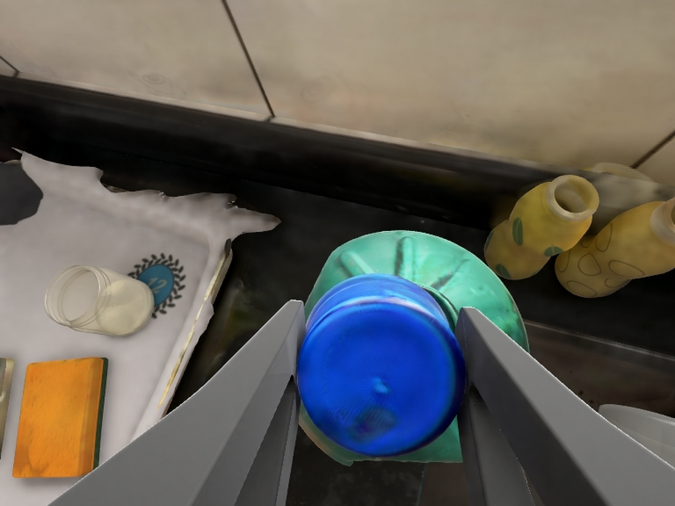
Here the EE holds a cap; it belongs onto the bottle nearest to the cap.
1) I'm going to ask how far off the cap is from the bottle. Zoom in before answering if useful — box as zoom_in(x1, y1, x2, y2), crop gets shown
zoom_in(190, 170, 500, 480)
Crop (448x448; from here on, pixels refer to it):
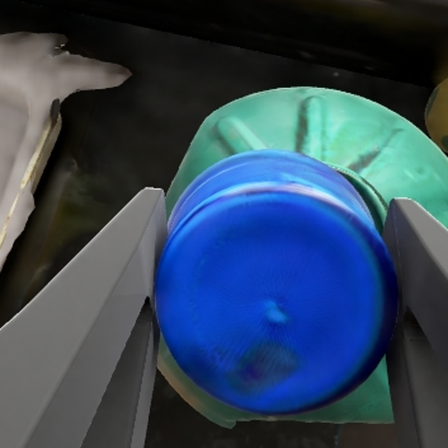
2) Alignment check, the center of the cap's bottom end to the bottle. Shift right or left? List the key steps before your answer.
Leading end at (269, 251), bottle at (318, 237)
Gap along the axis ≈ 9.1 mm
Pushed straight on, it lands at (270, 254)
Its miss has a component of 48.8 px left
Scale that way ≈ 5.54 px/mm
Offset = 48.8 / 5.54 = 8.8 mm
Final answer: Right
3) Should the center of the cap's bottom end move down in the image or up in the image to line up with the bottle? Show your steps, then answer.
Leading end at (269, 251), bottle at (318, 237)
Gap along the axis ≈ 9.1 mm
Pushed straight on, it lands at (270, 254)
Its miss has a component of 17.2 px down in the image
Scale that way ≈ 5.64 px/mm
Offset = 17.2 / 5.64 = 3.0 mm
Final answer: Up
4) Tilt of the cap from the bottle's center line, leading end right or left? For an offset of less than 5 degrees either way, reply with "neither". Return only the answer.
neither
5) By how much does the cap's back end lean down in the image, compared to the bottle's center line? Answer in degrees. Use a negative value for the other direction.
23
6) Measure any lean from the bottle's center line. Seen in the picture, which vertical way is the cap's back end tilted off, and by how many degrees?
Down, 23°
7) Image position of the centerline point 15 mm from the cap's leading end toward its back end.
(273, 288)
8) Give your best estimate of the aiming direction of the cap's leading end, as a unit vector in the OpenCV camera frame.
[0.06, -0.10, 0.99]
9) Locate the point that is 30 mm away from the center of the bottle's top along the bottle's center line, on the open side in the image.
(335, 216)
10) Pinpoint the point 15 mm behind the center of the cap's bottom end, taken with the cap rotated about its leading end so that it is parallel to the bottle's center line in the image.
(268, 244)
